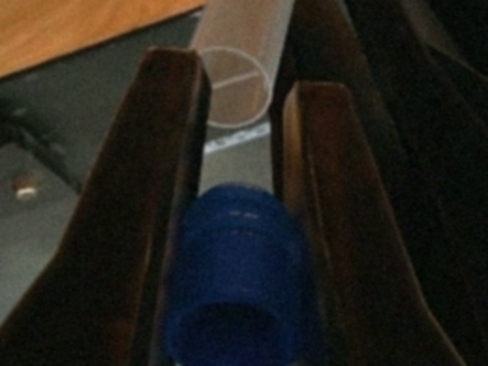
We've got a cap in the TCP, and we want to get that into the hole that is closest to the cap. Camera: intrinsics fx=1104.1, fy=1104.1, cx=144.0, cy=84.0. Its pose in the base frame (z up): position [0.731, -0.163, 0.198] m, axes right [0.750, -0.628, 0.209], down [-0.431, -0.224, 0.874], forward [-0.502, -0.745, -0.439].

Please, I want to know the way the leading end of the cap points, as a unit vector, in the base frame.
[-0.05, -0.50, -0.86]
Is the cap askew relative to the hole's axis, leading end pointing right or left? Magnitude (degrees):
Left, 8.1°
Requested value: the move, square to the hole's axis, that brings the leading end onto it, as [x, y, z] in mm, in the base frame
[-5.9, 1.8, -1.4]
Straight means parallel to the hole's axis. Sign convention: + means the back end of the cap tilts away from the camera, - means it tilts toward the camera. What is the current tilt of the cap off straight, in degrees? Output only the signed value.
+3.5
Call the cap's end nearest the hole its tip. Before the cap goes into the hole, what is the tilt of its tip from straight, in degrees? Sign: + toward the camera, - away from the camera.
+3.5°
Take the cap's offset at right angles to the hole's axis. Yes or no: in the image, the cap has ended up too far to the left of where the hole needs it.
No
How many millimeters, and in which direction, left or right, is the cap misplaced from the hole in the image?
6 mm, right
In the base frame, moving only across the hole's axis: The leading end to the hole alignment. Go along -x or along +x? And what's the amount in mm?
-x, 6 mm
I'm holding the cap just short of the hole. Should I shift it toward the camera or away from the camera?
I should shift it away from the camera.
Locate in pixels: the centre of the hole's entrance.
(223, 88)
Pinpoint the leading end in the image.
(238, 213)
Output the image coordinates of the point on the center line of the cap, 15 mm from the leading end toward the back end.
(232, 327)
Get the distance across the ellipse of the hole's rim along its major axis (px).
91 px
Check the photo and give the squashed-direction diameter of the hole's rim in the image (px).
73 px
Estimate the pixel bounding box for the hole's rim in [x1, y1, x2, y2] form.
[179, 49, 268, 125]
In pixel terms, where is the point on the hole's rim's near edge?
(233, 51)
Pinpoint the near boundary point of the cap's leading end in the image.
(250, 176)
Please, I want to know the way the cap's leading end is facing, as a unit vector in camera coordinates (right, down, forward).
[0.10, -0.62, 0.78]
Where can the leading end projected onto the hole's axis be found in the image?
(181, 220)
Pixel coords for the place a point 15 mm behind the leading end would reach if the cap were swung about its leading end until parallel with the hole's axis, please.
(212, 316)
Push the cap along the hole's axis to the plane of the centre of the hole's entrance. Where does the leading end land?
(271, 80)
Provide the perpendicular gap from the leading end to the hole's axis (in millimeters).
6 mm
